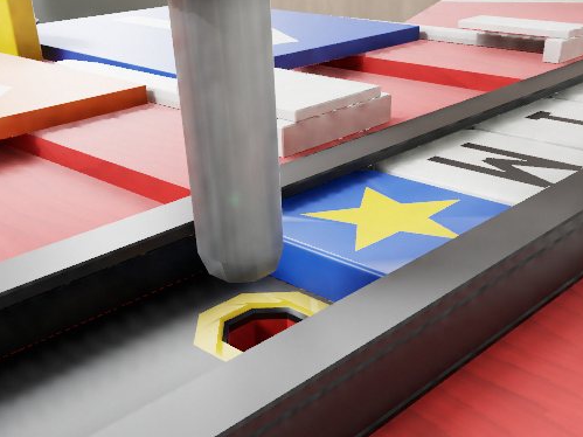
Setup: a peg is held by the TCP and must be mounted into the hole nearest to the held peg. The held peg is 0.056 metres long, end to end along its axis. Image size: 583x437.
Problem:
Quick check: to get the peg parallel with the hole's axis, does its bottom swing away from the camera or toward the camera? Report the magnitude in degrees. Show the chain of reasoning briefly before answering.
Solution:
If it were straight, the peg would be seen about 65° from end-on
It's seen about 63° from end-on
Its top leans 65 - 63 = 2° toward the camera, so its bottom points away from the camera
Answer: Toward, 2°

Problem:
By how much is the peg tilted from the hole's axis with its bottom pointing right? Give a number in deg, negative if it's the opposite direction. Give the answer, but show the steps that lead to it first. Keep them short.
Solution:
Bottom at (243, 268)
20 mm back along its center line: (227, 81)
If it were straight, that would be at (230, 79)
The difference has a component of 3.3 px left
At about 10.48 px/mm, that's 3.3 / 10.48 = 0.3 mm
Its top leans asin(0.3 / 20) = 1° that way, so its bottom points right
Answer: 1

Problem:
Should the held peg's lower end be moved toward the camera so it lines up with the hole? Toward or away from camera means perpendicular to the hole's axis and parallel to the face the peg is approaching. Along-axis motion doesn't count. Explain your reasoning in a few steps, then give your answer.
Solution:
Bottom at (243, 268), hole at (269, 326)
Gap along the axis ≈ 11.0 mm
Pushed straight in, it lands at (249, 353)
Its miss has a component of 25.8 px toward the camera
Scale that way ≈ 4.29 px/mm
Offset = 25.8 / 4.29 = 6.0 mm
Answer: No

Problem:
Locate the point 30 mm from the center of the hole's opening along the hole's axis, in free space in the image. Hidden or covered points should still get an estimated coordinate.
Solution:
(256, 75)

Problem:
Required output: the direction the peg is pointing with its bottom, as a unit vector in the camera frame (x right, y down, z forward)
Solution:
[0.04, 0.85, 0.52]
